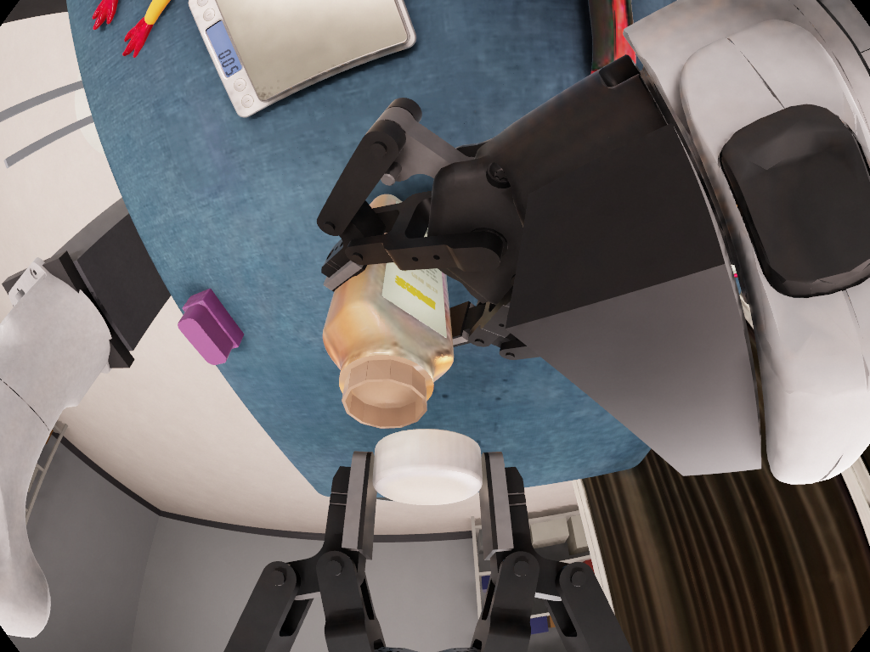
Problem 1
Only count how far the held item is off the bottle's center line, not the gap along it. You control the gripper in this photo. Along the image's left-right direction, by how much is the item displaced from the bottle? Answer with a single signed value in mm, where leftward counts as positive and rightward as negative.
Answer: -17.6 mm
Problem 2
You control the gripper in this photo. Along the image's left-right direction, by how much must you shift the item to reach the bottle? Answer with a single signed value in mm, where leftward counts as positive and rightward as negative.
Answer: +17.6 mm
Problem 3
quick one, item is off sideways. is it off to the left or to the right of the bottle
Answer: to the right
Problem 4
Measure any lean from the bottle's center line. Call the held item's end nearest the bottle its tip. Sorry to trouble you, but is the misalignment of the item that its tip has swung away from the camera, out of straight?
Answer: No
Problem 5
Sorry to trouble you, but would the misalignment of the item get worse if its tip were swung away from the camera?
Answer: No
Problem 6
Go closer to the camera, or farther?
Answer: Closer.
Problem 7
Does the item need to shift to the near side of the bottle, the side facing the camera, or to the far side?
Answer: near
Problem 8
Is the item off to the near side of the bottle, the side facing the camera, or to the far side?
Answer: far
